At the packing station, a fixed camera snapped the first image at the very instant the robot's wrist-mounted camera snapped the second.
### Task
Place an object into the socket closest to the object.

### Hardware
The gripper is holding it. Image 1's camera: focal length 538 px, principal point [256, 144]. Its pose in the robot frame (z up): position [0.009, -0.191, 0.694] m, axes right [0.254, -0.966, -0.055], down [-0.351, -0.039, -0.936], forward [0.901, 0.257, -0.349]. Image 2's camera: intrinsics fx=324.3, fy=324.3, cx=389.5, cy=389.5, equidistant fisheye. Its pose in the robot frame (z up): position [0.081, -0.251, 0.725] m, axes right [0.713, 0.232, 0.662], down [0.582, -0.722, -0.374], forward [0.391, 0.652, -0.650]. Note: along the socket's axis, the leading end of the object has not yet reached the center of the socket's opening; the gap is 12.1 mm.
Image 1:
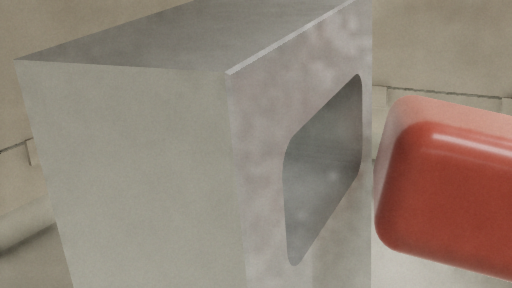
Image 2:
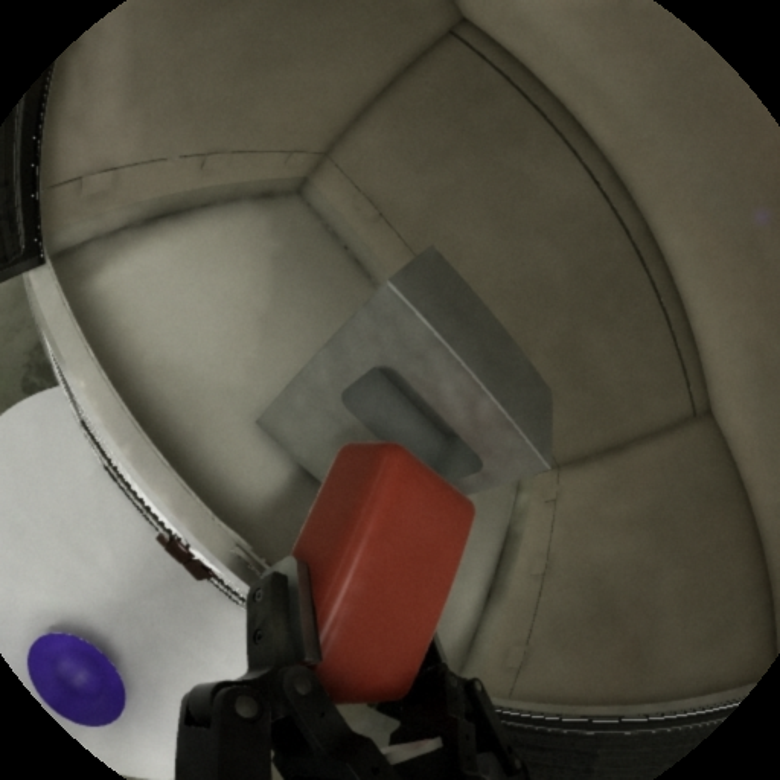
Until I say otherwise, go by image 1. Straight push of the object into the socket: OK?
No. Swing the object's tail end 6.5° toward the top of the picture and 16.9° nearer to the camera, pivoting on its leading end. Roll it 13.3° anticlockwise, as seen from its tail end. Move the object 2.8 mm toward the bottom of the picture and 11.5 mm nearer to the camera. Then push it straight in.
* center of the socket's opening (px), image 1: [330, 160]
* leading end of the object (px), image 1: [382, 157]
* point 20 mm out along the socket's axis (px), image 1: [400, 169]
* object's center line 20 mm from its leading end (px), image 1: [450, 173]
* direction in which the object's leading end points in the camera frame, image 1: [-0.96, -0.23, 0.15]
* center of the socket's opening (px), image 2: [411, 433]
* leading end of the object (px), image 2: [416, 472]
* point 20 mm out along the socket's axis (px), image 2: [395, 468]
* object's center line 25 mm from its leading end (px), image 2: [396, 527]
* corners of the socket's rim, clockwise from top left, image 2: [334, 397], [384, 358], [490, 468], [431, 487]
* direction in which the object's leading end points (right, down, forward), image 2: [0.35, -0.80, 0.49]
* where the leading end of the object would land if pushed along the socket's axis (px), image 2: [425, 452]
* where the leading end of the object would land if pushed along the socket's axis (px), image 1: [342, 152]
